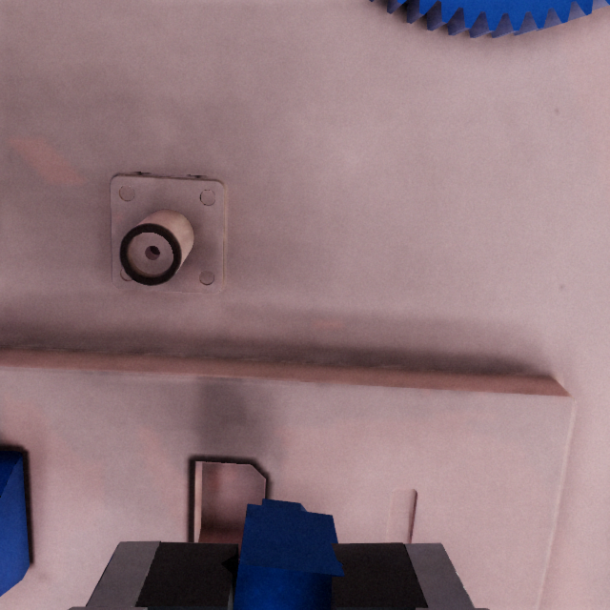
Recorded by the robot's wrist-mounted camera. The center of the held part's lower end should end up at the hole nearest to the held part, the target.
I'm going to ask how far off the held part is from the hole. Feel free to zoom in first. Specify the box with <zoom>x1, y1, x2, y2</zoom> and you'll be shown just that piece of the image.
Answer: <zoom>110, 290, 430, 610</zoom>
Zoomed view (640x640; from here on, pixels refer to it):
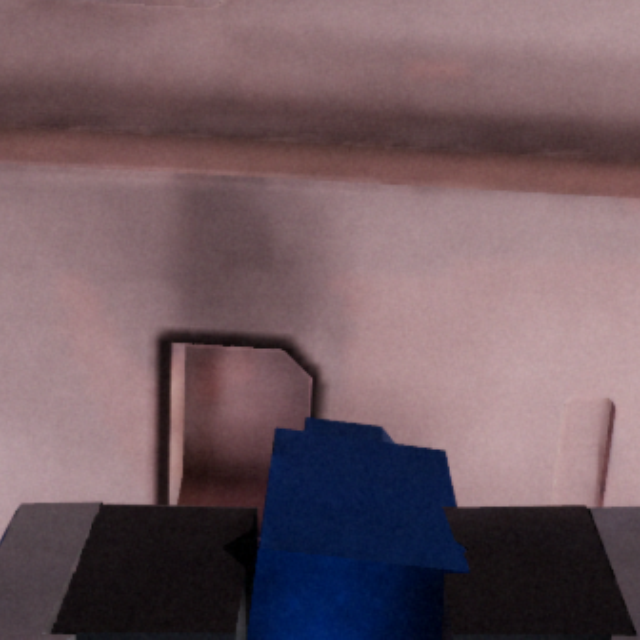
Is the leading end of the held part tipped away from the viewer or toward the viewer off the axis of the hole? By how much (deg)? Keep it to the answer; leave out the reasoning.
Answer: Away, 10.2°
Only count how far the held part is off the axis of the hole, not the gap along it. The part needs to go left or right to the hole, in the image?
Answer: Left
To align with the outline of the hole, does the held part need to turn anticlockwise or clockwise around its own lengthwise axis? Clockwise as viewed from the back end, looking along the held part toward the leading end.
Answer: Anticlockwise
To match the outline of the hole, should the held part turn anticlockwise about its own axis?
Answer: Yes
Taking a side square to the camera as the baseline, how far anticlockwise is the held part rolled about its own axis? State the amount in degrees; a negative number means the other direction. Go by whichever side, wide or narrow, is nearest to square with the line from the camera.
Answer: -6.5
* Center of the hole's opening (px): [238, 456]
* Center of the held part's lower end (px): [343, 528]
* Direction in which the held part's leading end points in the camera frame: [-0.03, -0.10, 0.99]
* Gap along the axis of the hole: 0.0093 m
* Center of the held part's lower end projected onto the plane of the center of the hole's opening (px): [344, 457]
